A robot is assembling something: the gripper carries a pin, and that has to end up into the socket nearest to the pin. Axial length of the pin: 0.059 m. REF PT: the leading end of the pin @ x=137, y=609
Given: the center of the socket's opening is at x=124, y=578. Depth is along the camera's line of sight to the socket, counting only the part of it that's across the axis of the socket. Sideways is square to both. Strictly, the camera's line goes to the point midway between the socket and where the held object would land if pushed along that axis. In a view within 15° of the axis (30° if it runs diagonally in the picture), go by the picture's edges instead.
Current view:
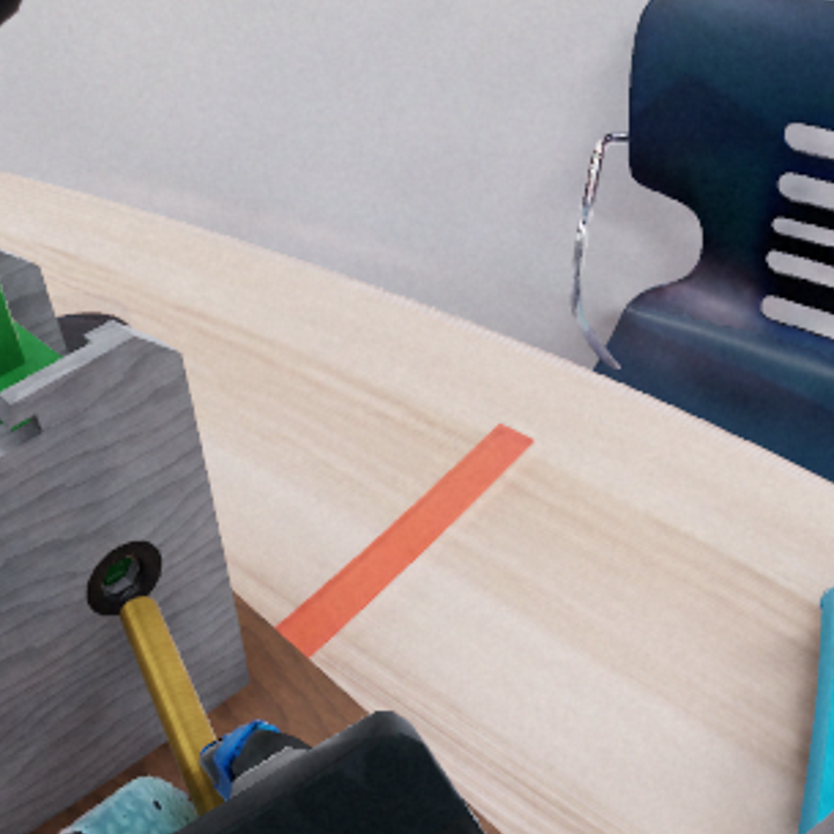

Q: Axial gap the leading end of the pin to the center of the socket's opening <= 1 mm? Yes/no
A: No
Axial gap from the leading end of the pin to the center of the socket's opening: 5.6 mm
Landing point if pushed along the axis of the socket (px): x=123, y=593
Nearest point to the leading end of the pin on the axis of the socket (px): x=139, y=594
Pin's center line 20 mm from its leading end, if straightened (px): x=194, y=671
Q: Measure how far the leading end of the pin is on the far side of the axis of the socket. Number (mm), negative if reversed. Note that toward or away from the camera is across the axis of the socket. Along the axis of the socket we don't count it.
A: 3.1
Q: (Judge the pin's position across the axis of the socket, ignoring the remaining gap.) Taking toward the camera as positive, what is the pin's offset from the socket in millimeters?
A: -3.1 mm
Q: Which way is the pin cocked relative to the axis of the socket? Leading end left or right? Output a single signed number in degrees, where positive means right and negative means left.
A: 15
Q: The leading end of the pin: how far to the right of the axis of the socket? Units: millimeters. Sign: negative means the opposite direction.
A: -2.3
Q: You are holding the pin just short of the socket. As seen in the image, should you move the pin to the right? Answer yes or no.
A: Yes
